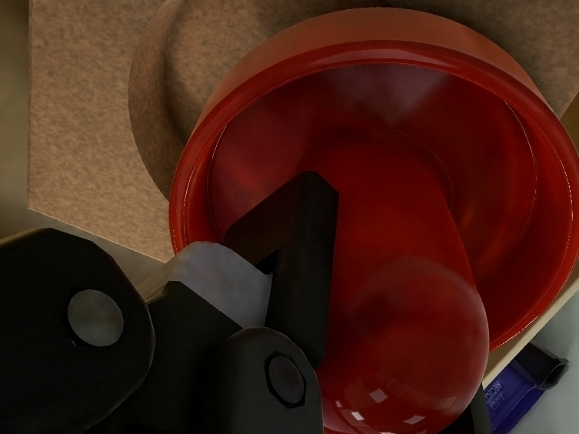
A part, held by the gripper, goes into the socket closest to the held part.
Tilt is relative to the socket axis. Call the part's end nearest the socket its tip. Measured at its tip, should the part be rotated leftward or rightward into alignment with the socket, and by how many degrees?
Rightward, 8°

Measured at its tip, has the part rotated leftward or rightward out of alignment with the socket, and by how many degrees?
Leftward, 8°

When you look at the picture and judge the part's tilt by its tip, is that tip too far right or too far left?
The tip is too far left.

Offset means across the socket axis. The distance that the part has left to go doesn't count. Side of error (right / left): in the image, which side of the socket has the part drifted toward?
Right
